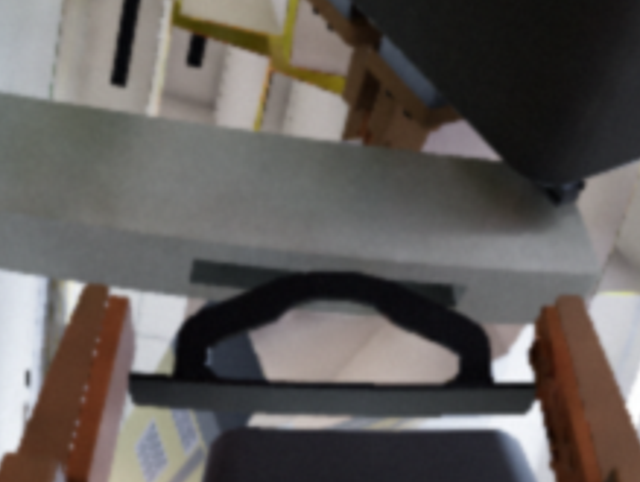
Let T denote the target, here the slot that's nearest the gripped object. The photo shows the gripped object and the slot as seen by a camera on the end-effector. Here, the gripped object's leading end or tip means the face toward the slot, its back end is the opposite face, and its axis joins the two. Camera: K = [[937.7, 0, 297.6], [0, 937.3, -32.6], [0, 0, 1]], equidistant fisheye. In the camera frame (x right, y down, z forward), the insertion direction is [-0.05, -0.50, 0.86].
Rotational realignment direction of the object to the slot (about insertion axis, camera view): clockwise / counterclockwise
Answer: clockwise
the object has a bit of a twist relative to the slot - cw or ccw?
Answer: ccw
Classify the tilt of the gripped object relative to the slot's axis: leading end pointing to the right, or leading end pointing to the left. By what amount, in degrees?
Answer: Right, 5.2°
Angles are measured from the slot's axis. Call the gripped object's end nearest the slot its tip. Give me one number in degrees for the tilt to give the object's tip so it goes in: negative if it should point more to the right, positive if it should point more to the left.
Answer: +5.2°
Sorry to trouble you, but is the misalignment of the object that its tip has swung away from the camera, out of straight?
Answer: No
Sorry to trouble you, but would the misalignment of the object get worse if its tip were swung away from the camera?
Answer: No
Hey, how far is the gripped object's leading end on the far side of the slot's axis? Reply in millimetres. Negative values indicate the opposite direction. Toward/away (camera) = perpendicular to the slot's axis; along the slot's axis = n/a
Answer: -23.8
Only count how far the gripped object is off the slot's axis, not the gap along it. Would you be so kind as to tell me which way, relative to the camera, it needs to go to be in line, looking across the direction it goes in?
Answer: Away from the camera
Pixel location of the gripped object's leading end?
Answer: [335, 273]
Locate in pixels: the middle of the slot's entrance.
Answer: [330, 286]
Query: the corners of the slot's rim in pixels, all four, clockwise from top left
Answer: [193, 259], [467, 285], [456, 307], [188, 282]
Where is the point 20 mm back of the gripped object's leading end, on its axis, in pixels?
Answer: [333, 377]
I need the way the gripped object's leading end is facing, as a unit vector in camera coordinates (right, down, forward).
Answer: [0.03, -0.60, 0.80]
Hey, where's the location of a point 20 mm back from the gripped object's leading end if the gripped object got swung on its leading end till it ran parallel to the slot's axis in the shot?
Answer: [344, 368]
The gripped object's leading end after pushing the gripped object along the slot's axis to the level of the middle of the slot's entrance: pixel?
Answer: [327, 202]
